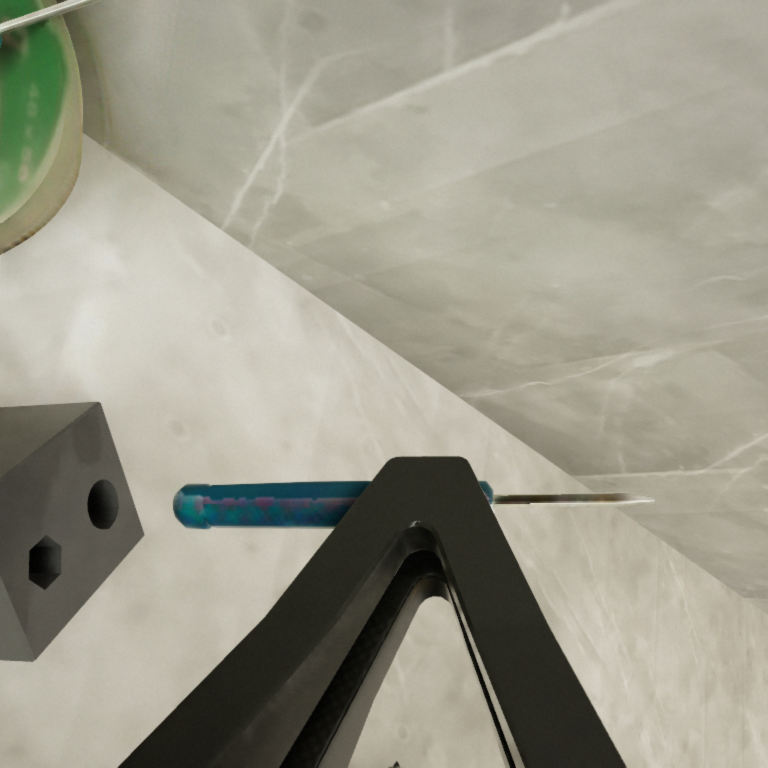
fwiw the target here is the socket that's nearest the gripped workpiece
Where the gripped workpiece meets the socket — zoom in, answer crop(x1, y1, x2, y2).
crop(70, 350, 370, 650)
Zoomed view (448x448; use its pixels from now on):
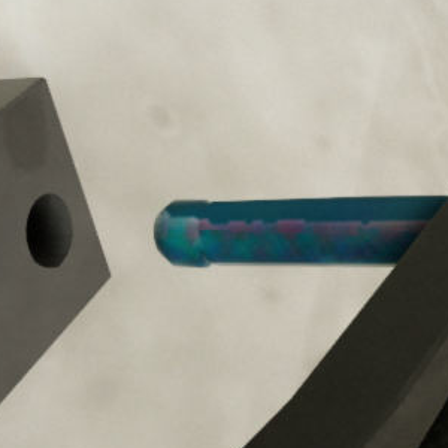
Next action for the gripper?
Swing the gripped workpiece's tail end 5.3° toward the viewer, pivoting on its leading end. Then slide it straight in.
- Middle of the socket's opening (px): (49, 231)
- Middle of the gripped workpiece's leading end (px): (160, 233)
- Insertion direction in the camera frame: [-0.96, 0.06, 0.29]
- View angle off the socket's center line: 54.2°
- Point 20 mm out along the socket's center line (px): (196, 228)
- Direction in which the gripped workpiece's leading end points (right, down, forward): [-0.98, 0.04, 0.20]
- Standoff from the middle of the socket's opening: 15.3 mm
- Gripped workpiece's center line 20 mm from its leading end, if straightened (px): (316, 230)
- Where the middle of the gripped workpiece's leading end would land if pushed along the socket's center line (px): (49, 234)
